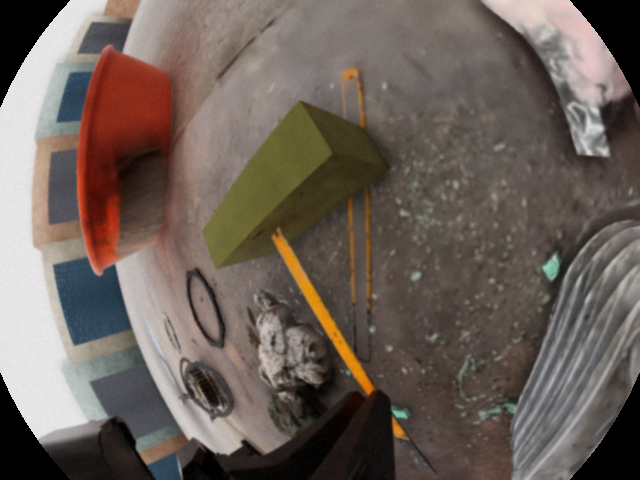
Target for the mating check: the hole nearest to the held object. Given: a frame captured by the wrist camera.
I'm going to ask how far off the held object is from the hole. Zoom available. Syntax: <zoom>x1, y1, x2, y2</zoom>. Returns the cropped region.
<zoom>230, 190, 330, 290</zoom>
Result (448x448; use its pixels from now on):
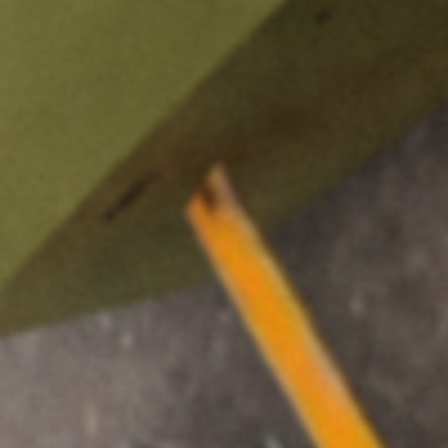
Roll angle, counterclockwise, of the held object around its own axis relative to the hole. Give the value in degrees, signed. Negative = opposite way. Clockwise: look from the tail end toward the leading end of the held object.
13
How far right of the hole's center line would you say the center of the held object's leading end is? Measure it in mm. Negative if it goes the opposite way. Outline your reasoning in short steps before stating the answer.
Leading end at (203, 186), hole at (132, 194)
Gap along the axis ≈ 2.6 mm
Pushed straight in, it lands at (193, 165)
Its miss has a component of 68.2 px right
Scale that way ≈ 9.02 px/mm
Offset = 68.2 / 9.02 = 7.6 mm
=> 7.6
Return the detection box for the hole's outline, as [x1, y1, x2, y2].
[103, 168, 162, 219]
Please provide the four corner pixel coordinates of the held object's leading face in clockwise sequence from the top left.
(216, 163), (224, 160), (190, 207), (183, 210)
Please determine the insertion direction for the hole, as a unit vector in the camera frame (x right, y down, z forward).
[-0.43, -0.89, 0.17]
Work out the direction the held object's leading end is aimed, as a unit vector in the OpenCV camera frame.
[-0.51, -0.85, 0.16]
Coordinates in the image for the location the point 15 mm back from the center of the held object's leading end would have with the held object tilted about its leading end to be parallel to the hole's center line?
(258, 309)
